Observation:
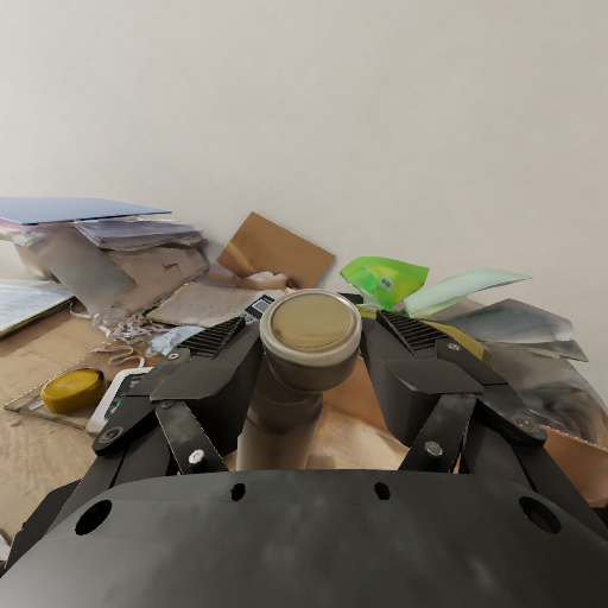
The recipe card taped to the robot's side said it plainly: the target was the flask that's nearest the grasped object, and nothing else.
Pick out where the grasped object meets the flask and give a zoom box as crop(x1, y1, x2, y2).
crop(240, 250, 440, 450)
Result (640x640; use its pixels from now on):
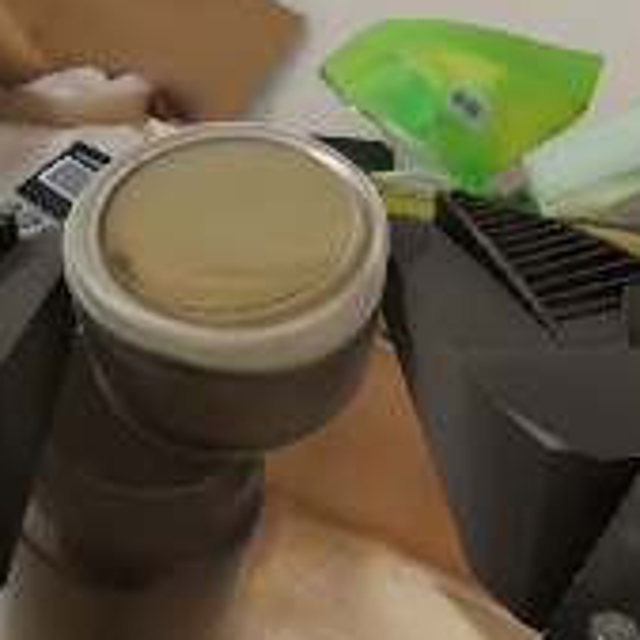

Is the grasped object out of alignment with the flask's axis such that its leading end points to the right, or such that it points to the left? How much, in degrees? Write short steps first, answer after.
Leading end at (231, 328)
30 mm back along its center line: (225, 229)
If it were straight, that would be at (257, 211)
The difference has a component of 28.9 px to the left
At about 5.03 px/mm, that's 28.9 / 5.03 = 5.7 mm
Its top leans asin(5.7 / 30) = 11° that way, so its leading end points to the right
So: 11° right

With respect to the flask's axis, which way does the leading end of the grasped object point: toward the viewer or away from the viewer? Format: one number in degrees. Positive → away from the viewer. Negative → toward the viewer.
14

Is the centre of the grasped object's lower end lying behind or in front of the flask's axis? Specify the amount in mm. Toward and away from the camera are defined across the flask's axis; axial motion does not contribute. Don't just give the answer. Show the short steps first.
Leading end at (231, 328), flask at (146, 396)
Gap along the axis ≈ 14.7 mm
Pushed straight on, it lands at (220, 378)
Its miss has a component of 33.1 px away from the viewer
Scale that way ≈ 3.24 px/mm
Offset = 33.1 / 3.24 = 10.2 mm
So: 10.2 mm behind

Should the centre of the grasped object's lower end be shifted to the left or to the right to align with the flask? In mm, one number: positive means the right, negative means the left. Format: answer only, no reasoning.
-15.6

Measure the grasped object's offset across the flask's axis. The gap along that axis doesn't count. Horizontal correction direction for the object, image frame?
left
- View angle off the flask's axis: 45°
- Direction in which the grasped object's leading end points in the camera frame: [0.07, 0.79, 0.62]
